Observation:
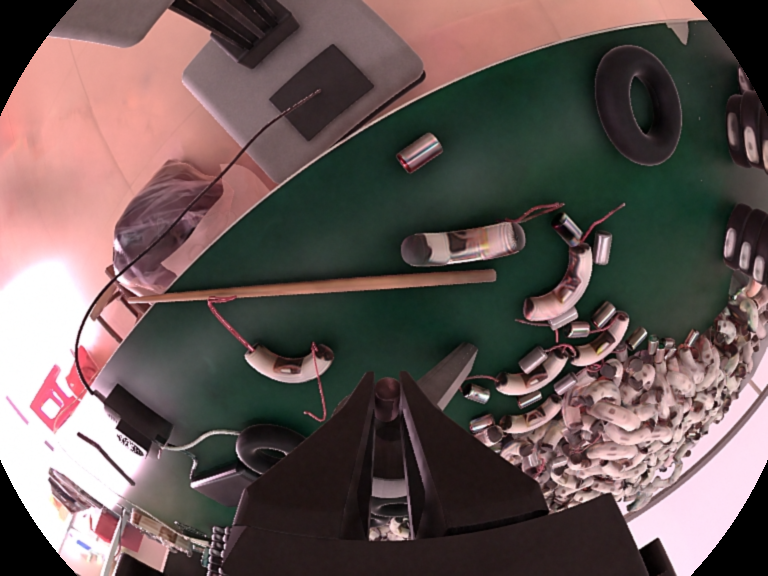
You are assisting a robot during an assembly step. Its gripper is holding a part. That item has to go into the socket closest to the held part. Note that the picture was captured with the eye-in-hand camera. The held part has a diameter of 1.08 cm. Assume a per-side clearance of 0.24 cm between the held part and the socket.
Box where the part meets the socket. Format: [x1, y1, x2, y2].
[340, 360, 460, 480]
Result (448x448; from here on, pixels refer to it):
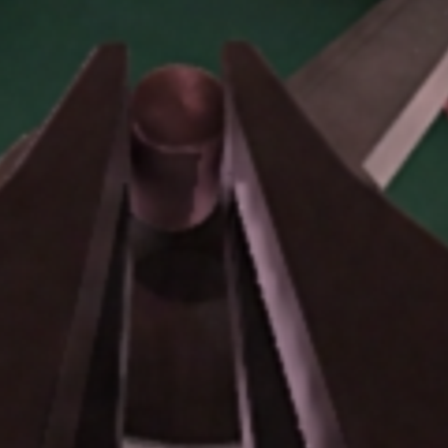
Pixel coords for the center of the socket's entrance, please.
(189, 248)
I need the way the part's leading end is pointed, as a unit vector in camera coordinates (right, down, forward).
[-0.05, 0.81, 0.58]
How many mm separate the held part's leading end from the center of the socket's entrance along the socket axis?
3.8 mm
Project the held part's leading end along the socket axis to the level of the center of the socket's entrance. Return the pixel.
(168, 211)
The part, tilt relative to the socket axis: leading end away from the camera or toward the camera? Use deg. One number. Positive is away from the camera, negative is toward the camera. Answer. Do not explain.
8
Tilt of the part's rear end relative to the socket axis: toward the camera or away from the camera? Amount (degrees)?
toward, 8°
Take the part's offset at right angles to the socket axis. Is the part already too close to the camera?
No
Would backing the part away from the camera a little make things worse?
Yes
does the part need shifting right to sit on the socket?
yes
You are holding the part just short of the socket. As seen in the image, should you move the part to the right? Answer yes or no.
Yes
